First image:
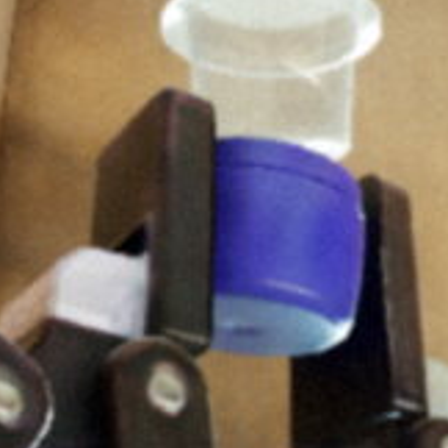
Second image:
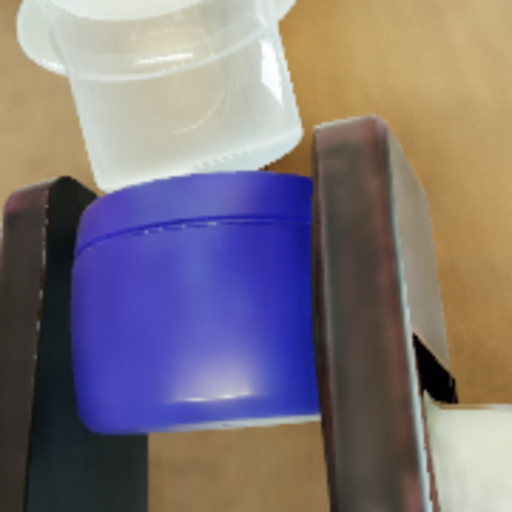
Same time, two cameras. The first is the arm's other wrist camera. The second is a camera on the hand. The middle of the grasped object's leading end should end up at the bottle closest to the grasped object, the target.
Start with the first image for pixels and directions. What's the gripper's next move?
Tilt the grasped object's rear end 6 degrees to the right and 8 degrees further from the camera, pivoting on its leading end. Shift the grasped object 1.3 mm to the right. Then slide it straight on.
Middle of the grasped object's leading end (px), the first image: [261, 183]
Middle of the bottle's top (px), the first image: [271, 145]
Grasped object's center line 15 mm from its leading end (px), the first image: [247, 280]
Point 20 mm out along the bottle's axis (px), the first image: [269, 282]
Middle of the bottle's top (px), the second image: [200, 159]
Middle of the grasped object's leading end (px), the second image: [213, 208]
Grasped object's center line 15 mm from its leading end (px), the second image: [223, 353]
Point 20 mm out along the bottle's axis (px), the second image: [246, 345]
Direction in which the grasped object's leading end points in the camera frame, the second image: [-0.07, -0.93, 0.37]
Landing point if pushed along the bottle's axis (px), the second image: [201, 163]
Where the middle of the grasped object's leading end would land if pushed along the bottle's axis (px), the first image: [261, 148]
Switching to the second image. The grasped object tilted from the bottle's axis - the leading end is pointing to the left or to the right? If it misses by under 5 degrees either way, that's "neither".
Right
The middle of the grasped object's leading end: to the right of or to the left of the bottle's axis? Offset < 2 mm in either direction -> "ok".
ok
